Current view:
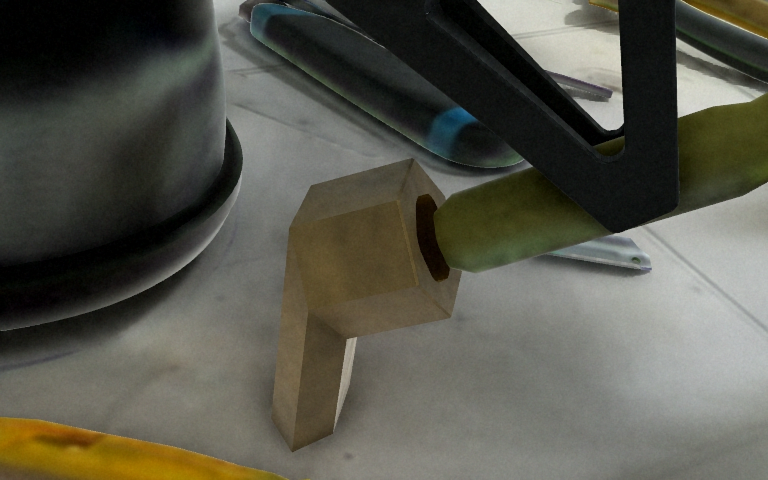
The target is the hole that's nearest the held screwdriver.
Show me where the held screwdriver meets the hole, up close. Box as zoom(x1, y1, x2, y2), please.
zoom(330, 60, 730, 460)
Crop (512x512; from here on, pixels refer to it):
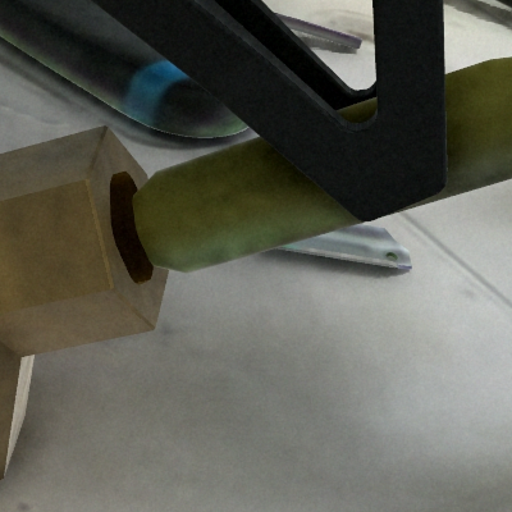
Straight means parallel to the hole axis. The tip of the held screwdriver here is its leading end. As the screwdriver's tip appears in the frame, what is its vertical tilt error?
Tip tilted down
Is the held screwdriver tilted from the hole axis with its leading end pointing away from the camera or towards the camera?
Towards
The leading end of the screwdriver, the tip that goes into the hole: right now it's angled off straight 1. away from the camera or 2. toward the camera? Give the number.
2
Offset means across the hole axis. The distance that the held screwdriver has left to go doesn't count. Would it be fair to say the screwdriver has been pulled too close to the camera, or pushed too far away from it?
pulled
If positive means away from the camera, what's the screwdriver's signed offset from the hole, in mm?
-3.5 mm
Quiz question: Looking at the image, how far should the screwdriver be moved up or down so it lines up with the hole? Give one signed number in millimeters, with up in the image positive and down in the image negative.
+1.1 mm
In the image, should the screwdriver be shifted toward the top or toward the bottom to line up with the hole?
Toward the top
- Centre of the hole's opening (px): (131, 227)
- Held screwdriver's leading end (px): (142, 230)
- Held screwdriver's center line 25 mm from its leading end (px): (279, 188)
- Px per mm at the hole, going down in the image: 5.6
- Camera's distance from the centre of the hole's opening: 22.6 cm
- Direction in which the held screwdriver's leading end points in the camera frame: [-0.91, 0.28, 0.32]
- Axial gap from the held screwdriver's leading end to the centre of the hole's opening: 2.9 mm
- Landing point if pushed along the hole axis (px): (127, 234)
